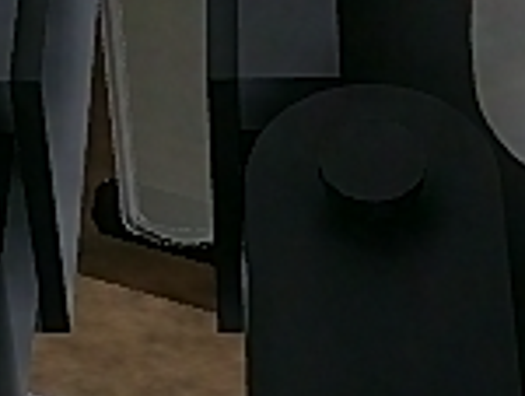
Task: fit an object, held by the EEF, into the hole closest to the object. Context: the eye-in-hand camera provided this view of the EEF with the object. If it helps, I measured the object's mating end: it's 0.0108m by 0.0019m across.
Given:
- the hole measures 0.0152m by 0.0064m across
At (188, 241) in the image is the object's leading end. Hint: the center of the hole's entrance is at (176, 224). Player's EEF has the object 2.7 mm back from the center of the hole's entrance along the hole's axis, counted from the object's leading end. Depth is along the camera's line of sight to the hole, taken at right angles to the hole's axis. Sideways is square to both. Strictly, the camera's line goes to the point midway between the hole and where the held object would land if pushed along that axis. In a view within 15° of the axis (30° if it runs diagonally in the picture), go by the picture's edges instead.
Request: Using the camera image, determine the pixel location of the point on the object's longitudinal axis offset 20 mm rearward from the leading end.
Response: (180, 127)

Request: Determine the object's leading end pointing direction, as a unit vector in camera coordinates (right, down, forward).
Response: [0.11, 0.50, 0.86]

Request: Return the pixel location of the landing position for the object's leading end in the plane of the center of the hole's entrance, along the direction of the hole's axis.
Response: (178, 258)

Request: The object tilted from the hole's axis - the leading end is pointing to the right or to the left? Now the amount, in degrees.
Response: 15° right

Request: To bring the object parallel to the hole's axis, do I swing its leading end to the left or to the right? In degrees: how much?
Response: 15° left

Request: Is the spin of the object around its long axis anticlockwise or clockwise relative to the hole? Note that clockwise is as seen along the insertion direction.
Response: anticlockwise

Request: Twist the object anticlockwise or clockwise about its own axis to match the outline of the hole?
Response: clockwise

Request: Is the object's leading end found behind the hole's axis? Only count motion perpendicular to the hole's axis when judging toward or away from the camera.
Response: no

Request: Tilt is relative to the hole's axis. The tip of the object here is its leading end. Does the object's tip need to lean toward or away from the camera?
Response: It needs to lean toward the camera.

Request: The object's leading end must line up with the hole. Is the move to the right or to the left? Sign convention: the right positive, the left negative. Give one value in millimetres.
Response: -2

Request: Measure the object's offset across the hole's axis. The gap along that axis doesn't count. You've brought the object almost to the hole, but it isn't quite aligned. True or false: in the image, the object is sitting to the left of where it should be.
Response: False
